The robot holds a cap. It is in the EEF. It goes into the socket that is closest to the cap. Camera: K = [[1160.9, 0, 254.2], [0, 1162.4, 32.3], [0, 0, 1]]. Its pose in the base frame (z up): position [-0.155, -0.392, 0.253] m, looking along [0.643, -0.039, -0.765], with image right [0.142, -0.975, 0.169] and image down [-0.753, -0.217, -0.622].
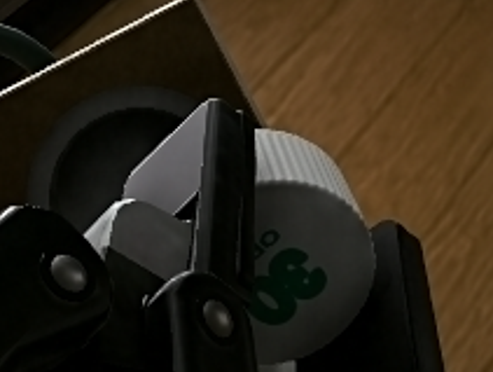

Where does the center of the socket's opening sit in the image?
(140, 198)
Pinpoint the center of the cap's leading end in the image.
(252, 220)
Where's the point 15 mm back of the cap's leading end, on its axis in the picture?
(270, 275)
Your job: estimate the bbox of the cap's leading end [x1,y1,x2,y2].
[152, 128, 350, 305]
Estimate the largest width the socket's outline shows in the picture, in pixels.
183 px
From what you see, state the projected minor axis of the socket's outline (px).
179 px
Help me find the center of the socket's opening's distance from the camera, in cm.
20.9 cm
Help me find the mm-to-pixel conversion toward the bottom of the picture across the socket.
5.6
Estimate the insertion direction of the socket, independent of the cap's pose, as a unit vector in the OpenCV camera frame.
[-0.02, -0.08, 1.00]
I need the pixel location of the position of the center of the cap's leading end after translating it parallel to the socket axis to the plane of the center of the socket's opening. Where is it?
(248, 175)
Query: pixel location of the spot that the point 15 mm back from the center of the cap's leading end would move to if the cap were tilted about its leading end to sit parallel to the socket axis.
(254, 246)
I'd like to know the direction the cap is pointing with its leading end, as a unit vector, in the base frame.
[0.83, 0.21, -0.51]
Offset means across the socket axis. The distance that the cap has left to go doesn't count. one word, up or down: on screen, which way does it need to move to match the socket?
down
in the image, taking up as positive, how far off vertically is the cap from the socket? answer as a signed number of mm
+4.0 mm
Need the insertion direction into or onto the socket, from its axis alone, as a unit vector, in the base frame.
[0.70, 0.00, -0.72]
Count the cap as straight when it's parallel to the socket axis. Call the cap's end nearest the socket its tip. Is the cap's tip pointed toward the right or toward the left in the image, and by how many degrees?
Toward the left, 8°
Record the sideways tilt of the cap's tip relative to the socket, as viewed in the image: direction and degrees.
Left, 8°
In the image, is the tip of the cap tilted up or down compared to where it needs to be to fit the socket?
up
